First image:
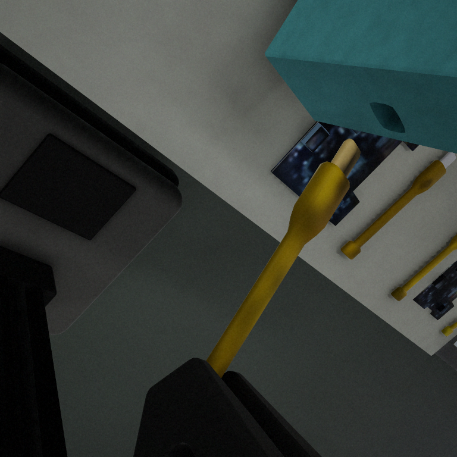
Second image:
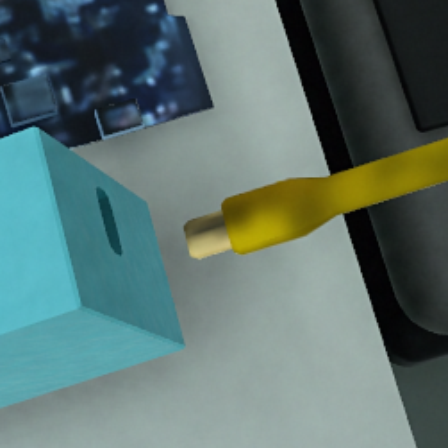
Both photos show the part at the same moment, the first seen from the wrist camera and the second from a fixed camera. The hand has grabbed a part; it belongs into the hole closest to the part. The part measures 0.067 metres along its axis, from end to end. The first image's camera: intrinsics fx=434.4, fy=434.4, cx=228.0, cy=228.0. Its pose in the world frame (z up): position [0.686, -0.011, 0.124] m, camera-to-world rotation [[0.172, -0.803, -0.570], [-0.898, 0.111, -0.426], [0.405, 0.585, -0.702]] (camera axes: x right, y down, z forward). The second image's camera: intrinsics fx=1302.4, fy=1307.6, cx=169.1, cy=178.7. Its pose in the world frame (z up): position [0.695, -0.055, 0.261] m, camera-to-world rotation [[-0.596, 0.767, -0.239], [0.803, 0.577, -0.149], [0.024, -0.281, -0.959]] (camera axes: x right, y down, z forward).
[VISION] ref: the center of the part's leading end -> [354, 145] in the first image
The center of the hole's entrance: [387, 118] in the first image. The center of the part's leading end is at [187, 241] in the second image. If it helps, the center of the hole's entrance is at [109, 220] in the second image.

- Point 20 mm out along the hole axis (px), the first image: [344, 189]
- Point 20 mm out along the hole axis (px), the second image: [221, 181]
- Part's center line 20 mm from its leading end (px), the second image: [306, 204]
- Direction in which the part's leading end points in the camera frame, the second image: [-0.93, 0.30, 0.22]
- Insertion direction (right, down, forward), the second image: [-0.92, 0.32, 0.21]
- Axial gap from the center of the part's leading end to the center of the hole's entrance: 12.3 mm
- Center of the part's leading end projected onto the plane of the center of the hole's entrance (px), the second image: [117, 265]
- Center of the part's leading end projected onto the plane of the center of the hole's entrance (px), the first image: [383, 97]
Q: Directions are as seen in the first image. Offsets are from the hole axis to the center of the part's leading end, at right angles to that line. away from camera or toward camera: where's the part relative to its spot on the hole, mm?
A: toward camera, 7.7 mm
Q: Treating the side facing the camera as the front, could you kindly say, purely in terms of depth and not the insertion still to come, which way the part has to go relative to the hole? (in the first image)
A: Toward the back
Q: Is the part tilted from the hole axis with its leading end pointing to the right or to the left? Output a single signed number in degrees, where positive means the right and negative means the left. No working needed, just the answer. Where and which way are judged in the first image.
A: 1
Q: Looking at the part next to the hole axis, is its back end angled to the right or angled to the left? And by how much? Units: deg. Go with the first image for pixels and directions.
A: 1° left
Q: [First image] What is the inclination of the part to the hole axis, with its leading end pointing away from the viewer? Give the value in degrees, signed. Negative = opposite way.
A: 1
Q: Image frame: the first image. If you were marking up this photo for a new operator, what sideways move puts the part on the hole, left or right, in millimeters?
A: Right, 3.2 mm
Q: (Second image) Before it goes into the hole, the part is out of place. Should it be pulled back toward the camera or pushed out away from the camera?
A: Pushed out
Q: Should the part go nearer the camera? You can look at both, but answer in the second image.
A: No
